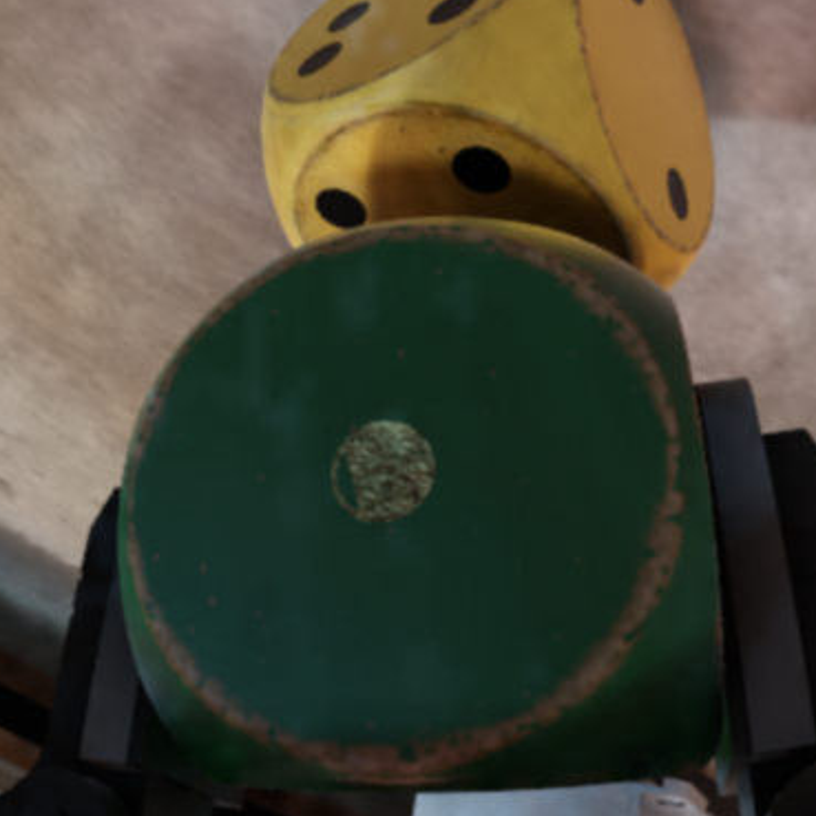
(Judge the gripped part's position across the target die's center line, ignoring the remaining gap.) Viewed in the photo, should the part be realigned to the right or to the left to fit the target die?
Left

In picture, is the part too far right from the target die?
Yes

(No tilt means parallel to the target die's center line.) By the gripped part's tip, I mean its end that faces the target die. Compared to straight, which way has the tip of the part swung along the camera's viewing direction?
Toward the camera

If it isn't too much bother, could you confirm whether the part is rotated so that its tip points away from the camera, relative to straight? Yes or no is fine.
No

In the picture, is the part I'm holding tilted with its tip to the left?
Yes

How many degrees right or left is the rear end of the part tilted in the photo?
18° right.

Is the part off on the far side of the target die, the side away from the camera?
No

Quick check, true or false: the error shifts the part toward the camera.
True
